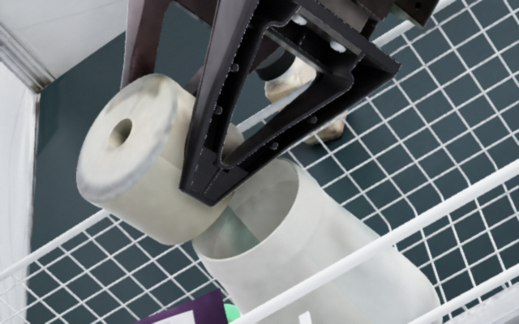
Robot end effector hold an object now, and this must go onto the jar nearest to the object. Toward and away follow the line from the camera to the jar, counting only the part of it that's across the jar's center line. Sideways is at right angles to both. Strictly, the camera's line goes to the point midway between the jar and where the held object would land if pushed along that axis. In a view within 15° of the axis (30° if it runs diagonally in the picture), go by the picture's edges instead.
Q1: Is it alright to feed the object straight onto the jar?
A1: No. Swing the object's back end 11 degrees to the right and 2 degrees further from the camera, pivoting on its bottom. Shift the object 6.8 mm to the right and 24.9 mm nearer to the camera. Then push it straight on.

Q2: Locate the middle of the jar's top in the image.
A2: (245, 207)

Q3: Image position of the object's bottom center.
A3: (195, 182)

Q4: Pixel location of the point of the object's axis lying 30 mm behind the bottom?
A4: (133, 142)

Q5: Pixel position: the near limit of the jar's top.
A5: (272, 236)

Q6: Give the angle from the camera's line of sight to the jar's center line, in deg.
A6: 56 degrees

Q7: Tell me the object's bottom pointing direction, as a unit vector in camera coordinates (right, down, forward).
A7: [0.67, 0.47, 0.57]

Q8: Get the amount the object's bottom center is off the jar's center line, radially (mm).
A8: 25.8 mm
